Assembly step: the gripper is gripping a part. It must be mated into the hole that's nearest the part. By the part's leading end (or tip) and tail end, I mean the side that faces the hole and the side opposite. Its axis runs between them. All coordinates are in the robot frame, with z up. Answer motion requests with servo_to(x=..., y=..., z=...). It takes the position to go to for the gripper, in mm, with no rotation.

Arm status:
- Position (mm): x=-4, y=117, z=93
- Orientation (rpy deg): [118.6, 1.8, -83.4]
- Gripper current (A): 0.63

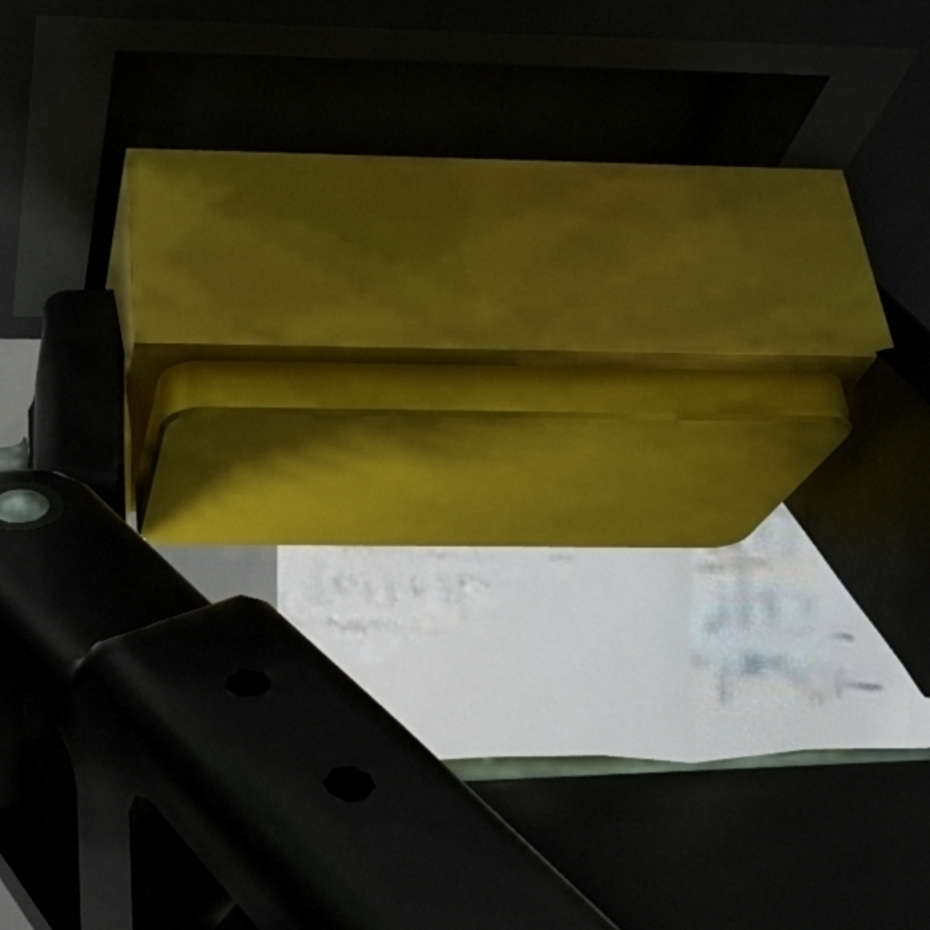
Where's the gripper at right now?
x=-4, y=117, z=93
